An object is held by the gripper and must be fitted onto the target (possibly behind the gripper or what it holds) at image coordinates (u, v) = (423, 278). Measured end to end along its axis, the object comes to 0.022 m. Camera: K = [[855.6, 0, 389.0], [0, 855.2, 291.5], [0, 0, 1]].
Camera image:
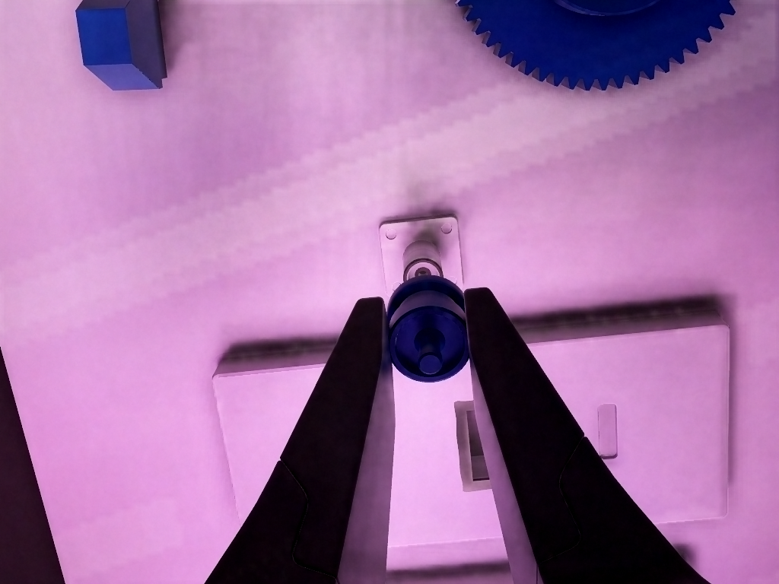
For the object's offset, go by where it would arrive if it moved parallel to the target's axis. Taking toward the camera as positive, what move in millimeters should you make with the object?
-2.1 mm
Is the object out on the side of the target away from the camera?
No
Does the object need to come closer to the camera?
No.
